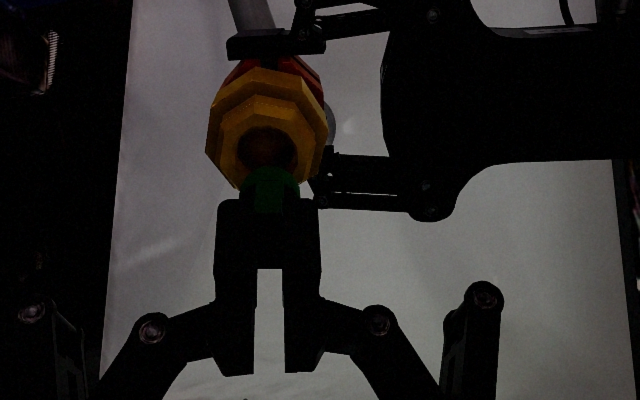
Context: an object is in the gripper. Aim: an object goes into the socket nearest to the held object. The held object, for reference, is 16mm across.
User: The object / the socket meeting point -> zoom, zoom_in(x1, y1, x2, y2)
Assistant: zoom_in(180, 120, 380, 320)
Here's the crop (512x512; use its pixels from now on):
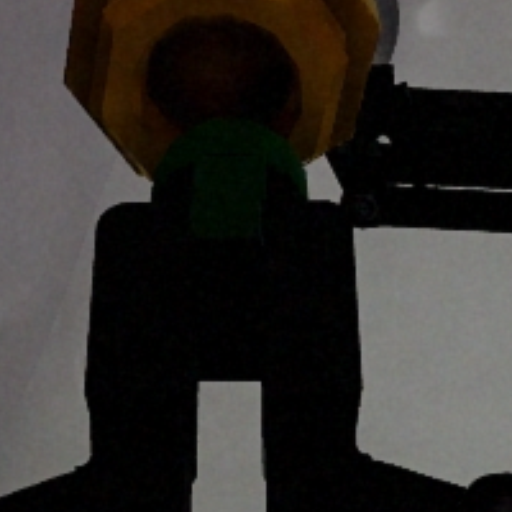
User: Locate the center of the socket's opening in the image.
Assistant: (217, 94)
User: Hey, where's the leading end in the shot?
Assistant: (231, 178)
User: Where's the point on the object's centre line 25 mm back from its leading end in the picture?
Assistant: (227, 300)
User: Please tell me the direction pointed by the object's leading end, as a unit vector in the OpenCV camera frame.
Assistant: [-0.08, -0.46, 0.88]
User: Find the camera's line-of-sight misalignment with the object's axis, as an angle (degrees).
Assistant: 26°
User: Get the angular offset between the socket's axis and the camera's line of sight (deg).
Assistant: 23°
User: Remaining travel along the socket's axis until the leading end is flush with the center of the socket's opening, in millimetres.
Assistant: 8 mm
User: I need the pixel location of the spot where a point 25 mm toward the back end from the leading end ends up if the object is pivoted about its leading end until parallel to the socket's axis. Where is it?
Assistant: (222, 301)
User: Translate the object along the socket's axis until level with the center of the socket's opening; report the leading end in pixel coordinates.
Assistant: (233, 147)
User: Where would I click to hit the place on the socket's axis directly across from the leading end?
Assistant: (214, 123)
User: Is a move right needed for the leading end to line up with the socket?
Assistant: No
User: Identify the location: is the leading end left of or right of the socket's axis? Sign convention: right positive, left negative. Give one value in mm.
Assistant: +2
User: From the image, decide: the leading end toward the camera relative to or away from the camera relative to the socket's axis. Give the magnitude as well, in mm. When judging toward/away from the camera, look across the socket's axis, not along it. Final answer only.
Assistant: Away, 6 mm
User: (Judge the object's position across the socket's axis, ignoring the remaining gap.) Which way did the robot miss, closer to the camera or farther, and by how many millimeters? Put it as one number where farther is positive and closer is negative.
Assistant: +6 mm
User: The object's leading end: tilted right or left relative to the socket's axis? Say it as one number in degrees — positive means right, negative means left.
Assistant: -1
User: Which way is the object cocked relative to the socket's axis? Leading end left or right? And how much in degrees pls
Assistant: Left, 1°
